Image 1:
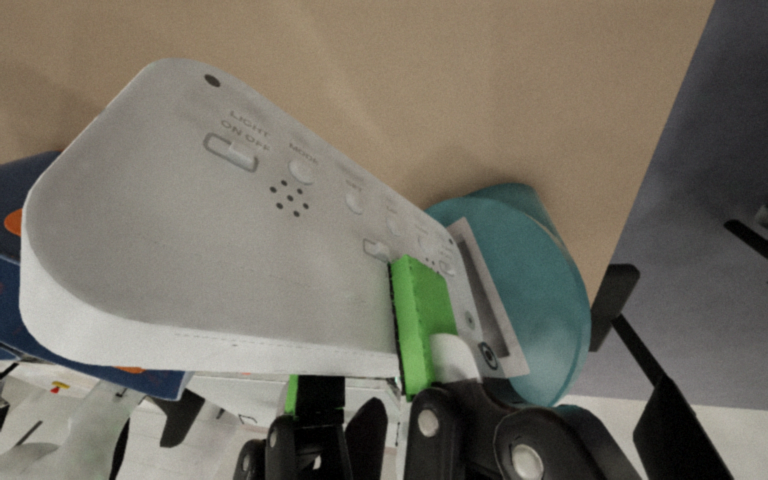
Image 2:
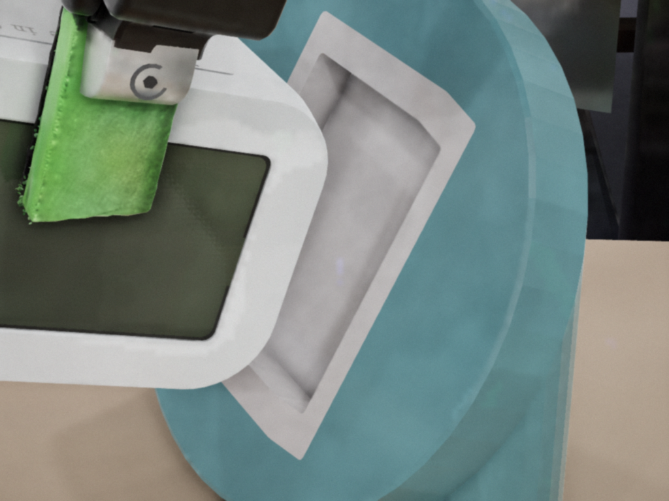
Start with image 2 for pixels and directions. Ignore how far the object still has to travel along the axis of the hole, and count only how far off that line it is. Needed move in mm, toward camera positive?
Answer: 1.0 mm
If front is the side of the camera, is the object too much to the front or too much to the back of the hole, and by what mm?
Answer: Too much to the back, 1.0 mm.
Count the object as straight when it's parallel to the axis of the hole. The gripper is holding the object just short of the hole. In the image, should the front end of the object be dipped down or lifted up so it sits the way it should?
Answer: down
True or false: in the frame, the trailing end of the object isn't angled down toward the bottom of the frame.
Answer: False
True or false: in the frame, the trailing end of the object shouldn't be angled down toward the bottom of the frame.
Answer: True
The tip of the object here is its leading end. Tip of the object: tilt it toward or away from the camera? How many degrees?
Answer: Away, 10°
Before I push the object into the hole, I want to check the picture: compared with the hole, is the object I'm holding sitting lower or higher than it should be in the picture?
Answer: higher
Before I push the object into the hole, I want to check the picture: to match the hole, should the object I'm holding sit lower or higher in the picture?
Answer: lower
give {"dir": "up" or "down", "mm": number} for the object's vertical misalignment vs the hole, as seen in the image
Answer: {"dir": "up", "mm": 1.9}
